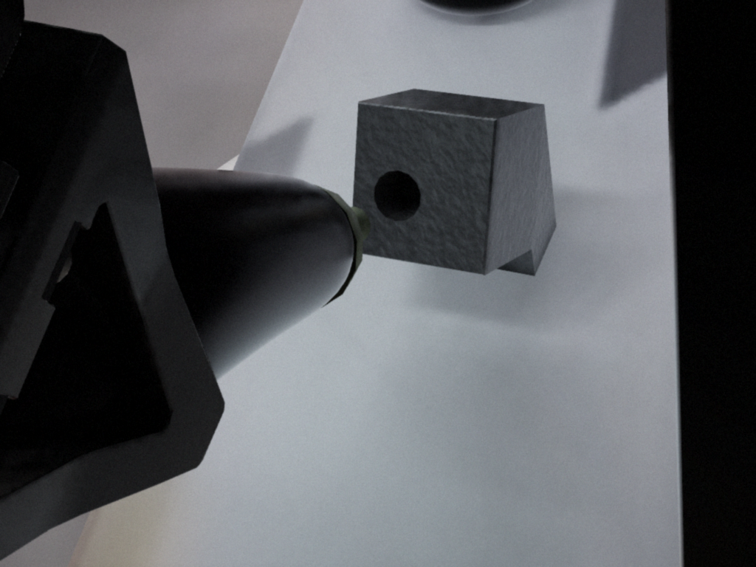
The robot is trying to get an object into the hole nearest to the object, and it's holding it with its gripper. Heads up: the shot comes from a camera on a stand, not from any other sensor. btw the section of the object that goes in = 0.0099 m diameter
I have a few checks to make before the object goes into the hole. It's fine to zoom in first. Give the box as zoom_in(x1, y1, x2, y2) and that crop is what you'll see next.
zoom_in(260, 130, 450, 320)
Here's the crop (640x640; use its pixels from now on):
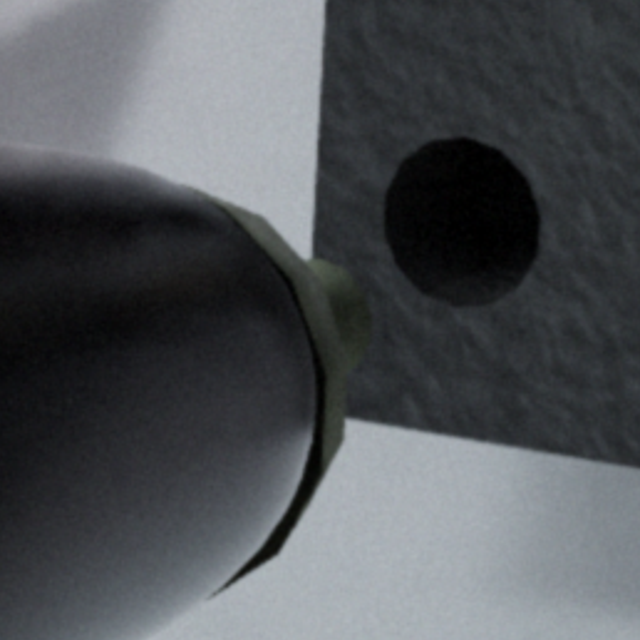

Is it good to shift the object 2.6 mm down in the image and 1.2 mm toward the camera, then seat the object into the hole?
No. That move goes the wrong way. Shift the object 2.6 mm up in the image and 1.2 mm toward the camera. Then guide it straight in.

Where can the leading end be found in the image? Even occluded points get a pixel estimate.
[317, 319]

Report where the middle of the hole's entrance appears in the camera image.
[461, 222]

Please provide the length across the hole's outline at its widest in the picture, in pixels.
172

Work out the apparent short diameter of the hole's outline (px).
152

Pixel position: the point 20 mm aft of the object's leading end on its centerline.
[173, 380]

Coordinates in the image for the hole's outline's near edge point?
[534, 194]

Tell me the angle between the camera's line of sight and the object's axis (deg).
30

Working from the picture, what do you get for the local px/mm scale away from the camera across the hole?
12.5

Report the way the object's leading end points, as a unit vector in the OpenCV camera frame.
[0.45, -0.23, 0.87]

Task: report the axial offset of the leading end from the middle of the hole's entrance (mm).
23.0

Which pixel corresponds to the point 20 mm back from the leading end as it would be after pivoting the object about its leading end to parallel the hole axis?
[177, 374]

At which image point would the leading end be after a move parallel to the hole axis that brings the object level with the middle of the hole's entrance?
[460, 262]
